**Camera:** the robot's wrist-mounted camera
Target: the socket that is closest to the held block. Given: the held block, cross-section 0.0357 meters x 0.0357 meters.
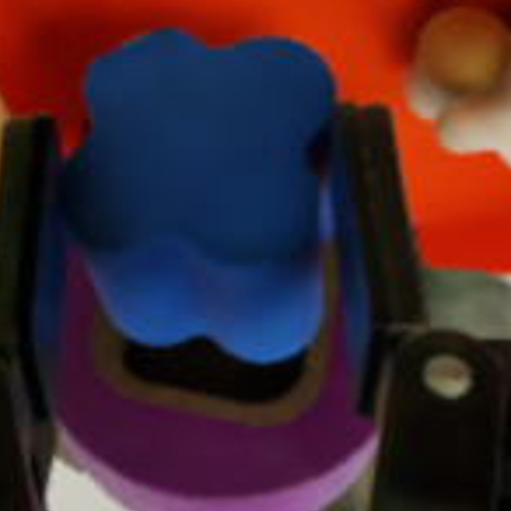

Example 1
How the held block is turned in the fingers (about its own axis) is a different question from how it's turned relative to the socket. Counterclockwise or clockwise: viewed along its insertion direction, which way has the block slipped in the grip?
It has slipped clockwise in the grip.
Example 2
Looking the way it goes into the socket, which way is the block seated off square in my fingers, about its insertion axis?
Clockwise
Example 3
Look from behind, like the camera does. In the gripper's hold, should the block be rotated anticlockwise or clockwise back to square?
It should be rotated anticlockwise by 12 degrees.
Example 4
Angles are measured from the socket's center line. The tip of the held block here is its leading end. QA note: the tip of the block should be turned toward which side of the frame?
Left
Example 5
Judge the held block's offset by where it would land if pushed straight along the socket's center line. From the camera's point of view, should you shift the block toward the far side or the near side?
The far side
